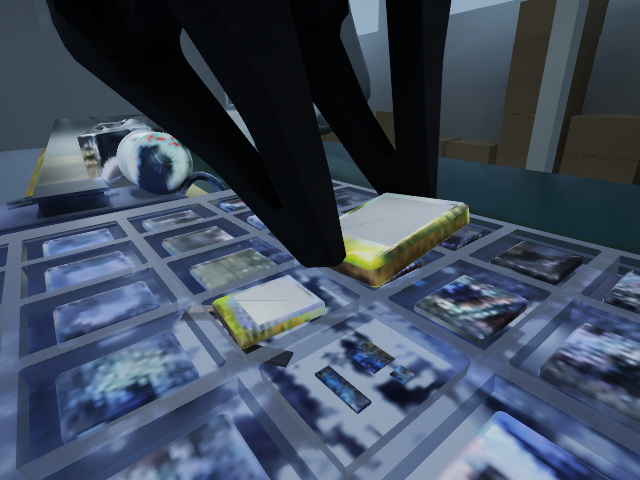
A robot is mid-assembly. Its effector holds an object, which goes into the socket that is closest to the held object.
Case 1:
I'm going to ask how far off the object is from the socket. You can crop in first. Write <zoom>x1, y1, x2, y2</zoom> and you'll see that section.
<zoom>210, 120, 570, 480</zoom>
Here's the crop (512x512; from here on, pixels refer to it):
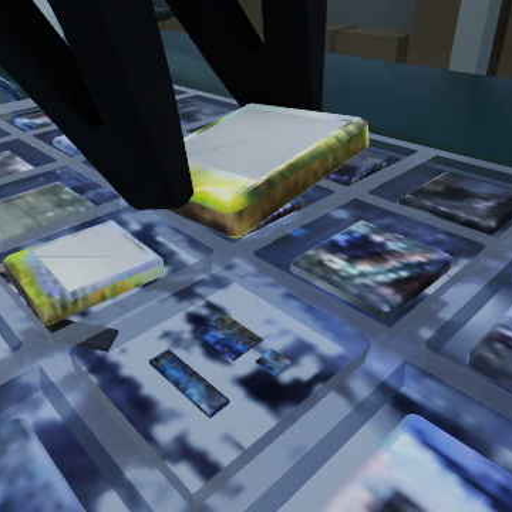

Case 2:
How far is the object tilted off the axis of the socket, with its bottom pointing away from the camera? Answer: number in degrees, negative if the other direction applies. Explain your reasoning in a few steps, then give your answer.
If it were straight, the object would be seen about 67° from end-on
It's seen about 64° from end-on
Its back end leans 67 - 64 = 3° closer to the camera, so its bottom points farther from the camera
So: 3

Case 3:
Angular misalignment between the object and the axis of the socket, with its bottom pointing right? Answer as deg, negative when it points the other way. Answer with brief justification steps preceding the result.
Bottom at [247, 172]
10 mm back along its center line: [237, 117]
If it were straight, that would be at [249, 114]
The difference has a component of 11.8 px left
At about 6.34 px/mm, that's 11.8 / 6.34 = 1.9 mm
Its back end leans asin(1.9 / 10) = 11° that way, so its bottom points right
So: 11

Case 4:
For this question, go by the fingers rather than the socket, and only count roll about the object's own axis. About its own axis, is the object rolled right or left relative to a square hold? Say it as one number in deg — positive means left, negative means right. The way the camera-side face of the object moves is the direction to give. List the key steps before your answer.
Across its bottom, its midline runs from [174, 217] to [307, 135]
Square in the fingers, that would run from [175, 217] to [306, 134]
So it's rolled about 1° left
So: 1

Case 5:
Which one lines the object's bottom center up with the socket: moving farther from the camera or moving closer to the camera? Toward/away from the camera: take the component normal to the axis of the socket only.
Closer

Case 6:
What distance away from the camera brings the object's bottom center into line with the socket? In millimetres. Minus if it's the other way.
-2.8
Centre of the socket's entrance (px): [219, 345]
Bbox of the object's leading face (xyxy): [127, 125, 374, 244]
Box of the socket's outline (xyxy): [65, 261, 375, 494]
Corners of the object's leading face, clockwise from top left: [127, 196], [254, 125], [374, 146], [236, 244]
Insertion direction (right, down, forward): [0.04, 0.92, 0.39]
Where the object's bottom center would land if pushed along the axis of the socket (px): [241, 337]
